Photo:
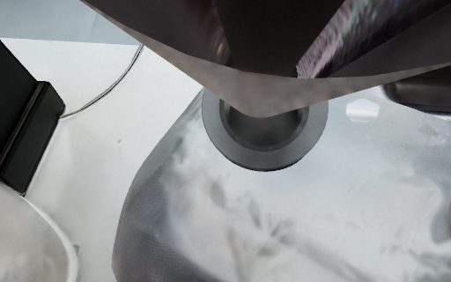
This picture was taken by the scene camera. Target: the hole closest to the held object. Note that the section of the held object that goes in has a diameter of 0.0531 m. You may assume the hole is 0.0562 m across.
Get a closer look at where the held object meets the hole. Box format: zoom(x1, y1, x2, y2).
zoom(140, 0, 370, 230)
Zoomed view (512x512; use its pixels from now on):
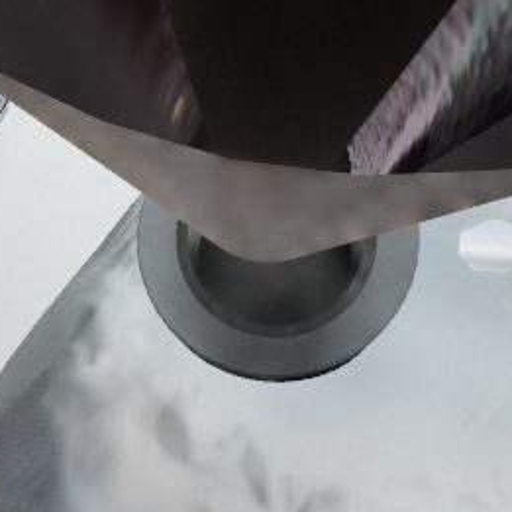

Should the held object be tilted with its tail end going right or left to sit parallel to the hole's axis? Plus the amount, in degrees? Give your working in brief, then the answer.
Leading end at (268, 175)
50 mm back along its center line: (273, 145)
If it were straight, that would be at (268, 111)
The difference has a component of 4.8 px right
At about 4.33 px/mm, that's 4.8 / 4.33 = 1.1 mm
Its tail end leans asin(1.1 / 50) = 1° that way, so its leading end points left
Final answer: left, 1°

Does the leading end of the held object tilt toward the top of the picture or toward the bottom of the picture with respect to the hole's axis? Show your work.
Leading end at (268, 175)
50 mm back along its center line: (273, 145)
If it were straight, that would be at (268, 111)
The difference has a component of 33.3 px toward the bottom of the picture
At about 4.16 px/mm, that's 33.3 / 4.16 = 8.0 mm
Its tail end leans asin(8.0 / 50) = 9° that way, so its leading end points toward the top of the picture
Final answer: up

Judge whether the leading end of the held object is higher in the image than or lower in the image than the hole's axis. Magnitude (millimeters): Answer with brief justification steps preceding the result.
Leading end at (268, 175), hole at (274, 236)
Gap along the axis ≈ 7.0 mm
Pushed straight in, it lands at (268, 182)
Its miss has a component of 54.1 px toward the top of the picture
Scale that way ≈ 3.1 px/mm
Offset = 54.1 / 3.1 = 17.5 mm
Final answer: higher, 17.5 mm

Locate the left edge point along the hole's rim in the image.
(186, 238)

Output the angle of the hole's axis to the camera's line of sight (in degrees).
12°

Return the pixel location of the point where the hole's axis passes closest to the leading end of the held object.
(274, 231)

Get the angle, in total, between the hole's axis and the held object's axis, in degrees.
9°
